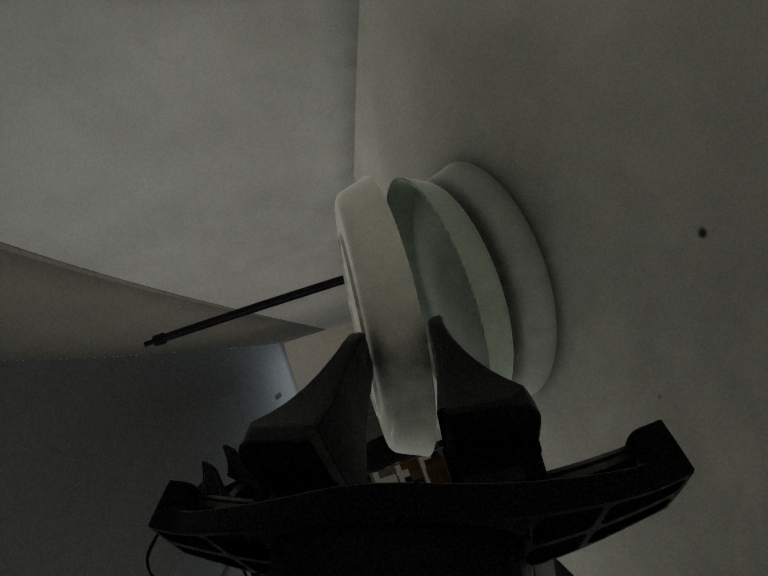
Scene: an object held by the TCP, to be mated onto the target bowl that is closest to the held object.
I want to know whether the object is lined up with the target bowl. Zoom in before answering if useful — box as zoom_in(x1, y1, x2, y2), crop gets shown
zoom_in(210, 20, 680, 490)
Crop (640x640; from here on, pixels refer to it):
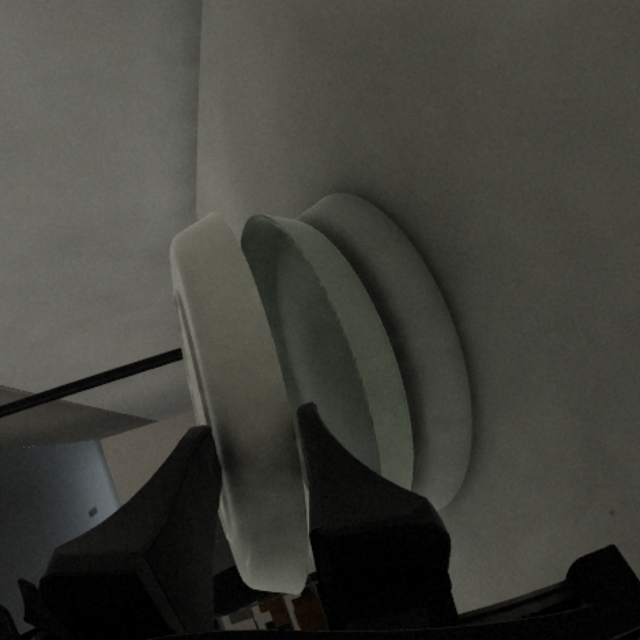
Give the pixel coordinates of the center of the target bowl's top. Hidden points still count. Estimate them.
(296, 386)
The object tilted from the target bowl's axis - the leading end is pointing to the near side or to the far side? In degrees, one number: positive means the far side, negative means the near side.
1.3
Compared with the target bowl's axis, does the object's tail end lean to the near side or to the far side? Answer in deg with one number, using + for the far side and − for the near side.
-1.3
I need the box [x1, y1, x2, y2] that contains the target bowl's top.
[239, 214, 381, 551]
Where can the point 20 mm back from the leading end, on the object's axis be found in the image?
(204, 414)
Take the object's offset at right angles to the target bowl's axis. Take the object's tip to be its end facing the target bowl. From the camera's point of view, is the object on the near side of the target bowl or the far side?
The near side.
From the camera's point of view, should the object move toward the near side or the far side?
Toward the far side.
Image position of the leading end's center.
(245, 405)
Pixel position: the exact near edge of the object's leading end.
(287, 392)
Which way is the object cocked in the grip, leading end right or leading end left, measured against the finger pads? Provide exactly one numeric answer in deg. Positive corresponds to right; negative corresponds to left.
74.7
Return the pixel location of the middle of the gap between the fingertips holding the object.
(258, 441)
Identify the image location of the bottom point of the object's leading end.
(284, 582)
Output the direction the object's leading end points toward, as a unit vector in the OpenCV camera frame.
[0.97, -0.20, 0.14]
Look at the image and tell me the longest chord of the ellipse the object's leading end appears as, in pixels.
389 px
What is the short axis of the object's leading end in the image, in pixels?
63 px
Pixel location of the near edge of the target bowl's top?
(356, 366)
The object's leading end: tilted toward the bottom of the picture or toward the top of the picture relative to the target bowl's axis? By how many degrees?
Down, 5.8 deg
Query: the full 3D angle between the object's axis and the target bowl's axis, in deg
5.9 deg
